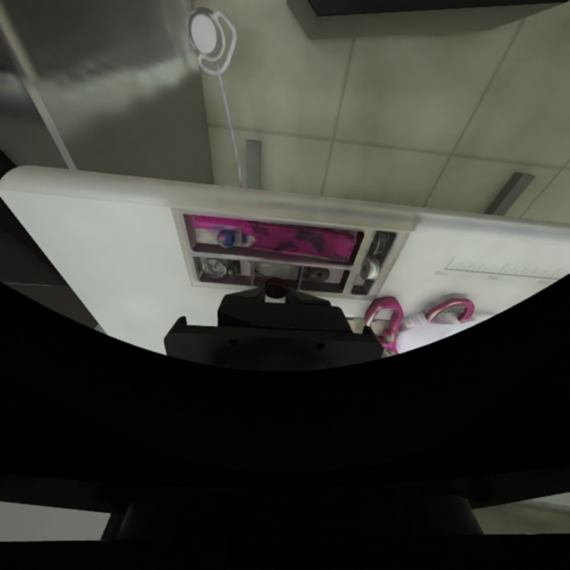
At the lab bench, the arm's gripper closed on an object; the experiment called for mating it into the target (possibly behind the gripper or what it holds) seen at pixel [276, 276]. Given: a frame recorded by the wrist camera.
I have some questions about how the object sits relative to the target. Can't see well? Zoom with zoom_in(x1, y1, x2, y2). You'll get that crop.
zoom_in(220, 220, 320, 320)
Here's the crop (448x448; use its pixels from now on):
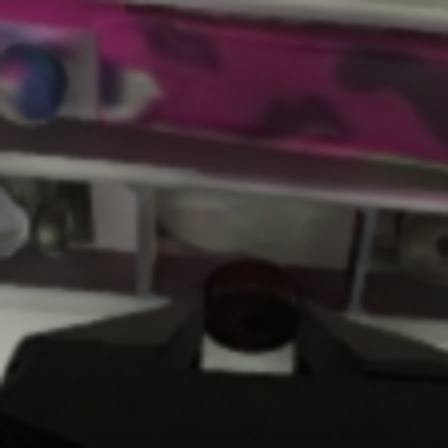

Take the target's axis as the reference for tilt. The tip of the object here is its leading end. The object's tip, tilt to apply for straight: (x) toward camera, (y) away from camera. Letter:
y

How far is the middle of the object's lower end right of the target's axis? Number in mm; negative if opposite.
+0.5

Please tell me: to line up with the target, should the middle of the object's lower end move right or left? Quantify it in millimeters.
0.5 mm left
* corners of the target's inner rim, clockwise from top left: x=146, y=186, x=368, y=205, x=348, y=313, x=146, y=296
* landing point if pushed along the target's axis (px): x=253, y=281
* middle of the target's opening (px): x=253, y=253
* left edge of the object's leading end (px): x=204, y=289
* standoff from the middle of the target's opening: 3.6 mm
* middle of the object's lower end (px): x=252, y=292
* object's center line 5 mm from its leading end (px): x=251, y=310

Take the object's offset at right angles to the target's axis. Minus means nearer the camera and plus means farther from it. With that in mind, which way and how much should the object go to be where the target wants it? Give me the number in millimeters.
-7.7 mm

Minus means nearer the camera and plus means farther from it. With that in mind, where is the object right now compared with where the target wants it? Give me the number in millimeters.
+7.7 mm
